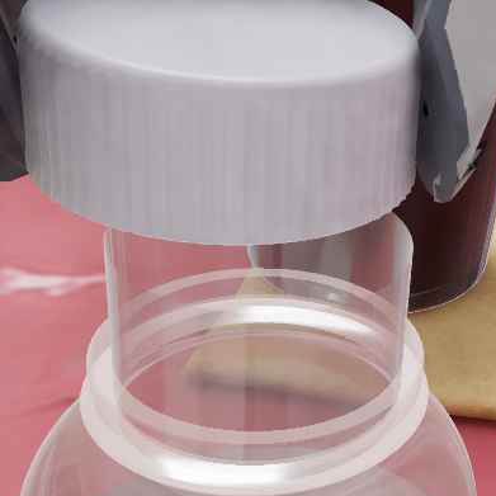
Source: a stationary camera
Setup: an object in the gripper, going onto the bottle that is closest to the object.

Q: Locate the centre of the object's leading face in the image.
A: (232, 162)

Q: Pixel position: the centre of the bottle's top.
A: (264, 345)

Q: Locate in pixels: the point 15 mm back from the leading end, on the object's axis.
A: (232, 40)

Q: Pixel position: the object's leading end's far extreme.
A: (235, 97)

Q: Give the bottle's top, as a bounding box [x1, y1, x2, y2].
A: [85, 266, 425, 446]

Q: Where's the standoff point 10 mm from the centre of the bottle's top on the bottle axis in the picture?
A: (265, 280)

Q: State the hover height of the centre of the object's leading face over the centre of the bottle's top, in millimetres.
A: 27 mm

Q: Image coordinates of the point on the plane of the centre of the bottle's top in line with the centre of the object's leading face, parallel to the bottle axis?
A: (232, 347)

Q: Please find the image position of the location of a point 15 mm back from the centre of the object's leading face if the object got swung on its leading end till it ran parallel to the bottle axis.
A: (232, 40)

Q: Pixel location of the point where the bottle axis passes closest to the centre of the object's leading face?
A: (267, 162)

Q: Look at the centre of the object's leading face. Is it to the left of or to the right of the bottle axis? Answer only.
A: Left

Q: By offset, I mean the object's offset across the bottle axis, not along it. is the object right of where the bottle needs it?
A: no

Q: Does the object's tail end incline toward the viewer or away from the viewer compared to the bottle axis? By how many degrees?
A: Away, 1 deg

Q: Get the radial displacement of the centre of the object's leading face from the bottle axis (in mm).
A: 4 mm
